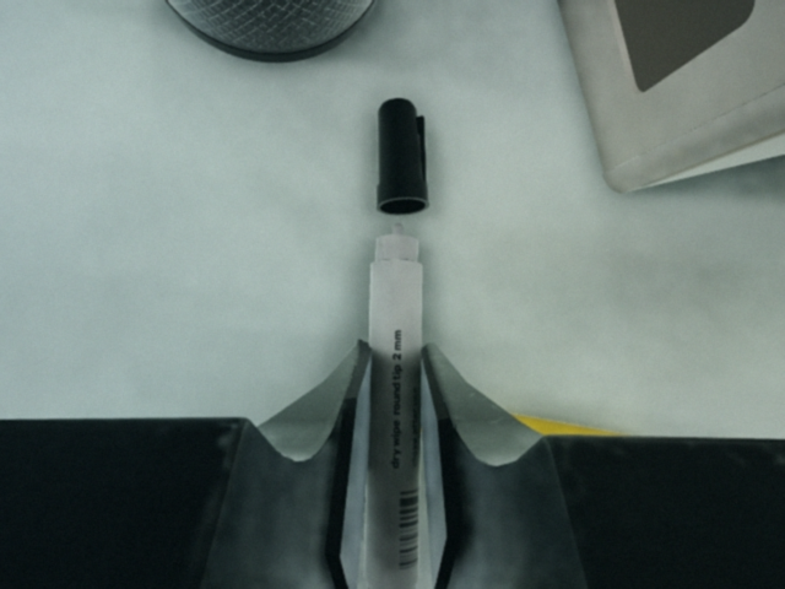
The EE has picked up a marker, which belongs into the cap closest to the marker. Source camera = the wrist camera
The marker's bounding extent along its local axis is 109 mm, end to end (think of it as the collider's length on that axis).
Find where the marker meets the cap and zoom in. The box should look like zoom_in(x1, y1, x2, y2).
zoom_in(310, 170, 530, 390)
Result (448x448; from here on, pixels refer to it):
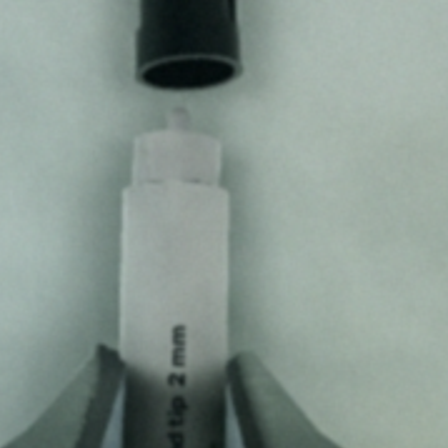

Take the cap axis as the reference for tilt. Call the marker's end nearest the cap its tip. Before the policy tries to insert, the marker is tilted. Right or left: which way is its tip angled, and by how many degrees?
Right, 4.2 degrees

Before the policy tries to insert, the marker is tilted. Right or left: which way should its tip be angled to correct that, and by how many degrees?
Left, 4.2 degrees

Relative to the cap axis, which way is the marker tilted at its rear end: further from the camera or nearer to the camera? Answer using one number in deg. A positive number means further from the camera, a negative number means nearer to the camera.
-0.6

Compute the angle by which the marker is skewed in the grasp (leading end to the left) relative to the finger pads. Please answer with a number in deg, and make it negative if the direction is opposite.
-0.1
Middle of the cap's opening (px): [188, 74]
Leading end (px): [179, 108]
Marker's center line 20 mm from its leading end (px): [177, 239]
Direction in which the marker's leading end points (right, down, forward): [0.02, -0.99, 0.16]
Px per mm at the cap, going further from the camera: 2.2
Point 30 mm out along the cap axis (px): [201, 270]
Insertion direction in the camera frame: [-0.06, -0.99, 0.15]
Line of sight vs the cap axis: 71.2 deg
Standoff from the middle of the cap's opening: 5 mm
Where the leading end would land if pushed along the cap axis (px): [177, 74]
